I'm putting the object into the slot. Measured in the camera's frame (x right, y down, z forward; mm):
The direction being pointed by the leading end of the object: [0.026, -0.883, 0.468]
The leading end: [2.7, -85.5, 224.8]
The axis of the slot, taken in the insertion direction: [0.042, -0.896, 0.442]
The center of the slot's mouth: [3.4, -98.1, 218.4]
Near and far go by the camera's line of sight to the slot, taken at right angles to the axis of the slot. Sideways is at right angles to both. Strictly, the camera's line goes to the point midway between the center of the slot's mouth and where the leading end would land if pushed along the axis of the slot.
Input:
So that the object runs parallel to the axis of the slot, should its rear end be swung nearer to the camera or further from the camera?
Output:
further

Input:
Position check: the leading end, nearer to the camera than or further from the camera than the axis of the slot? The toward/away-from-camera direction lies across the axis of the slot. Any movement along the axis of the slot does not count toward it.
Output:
further

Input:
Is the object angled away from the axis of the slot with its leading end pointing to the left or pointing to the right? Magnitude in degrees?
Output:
1 deg left
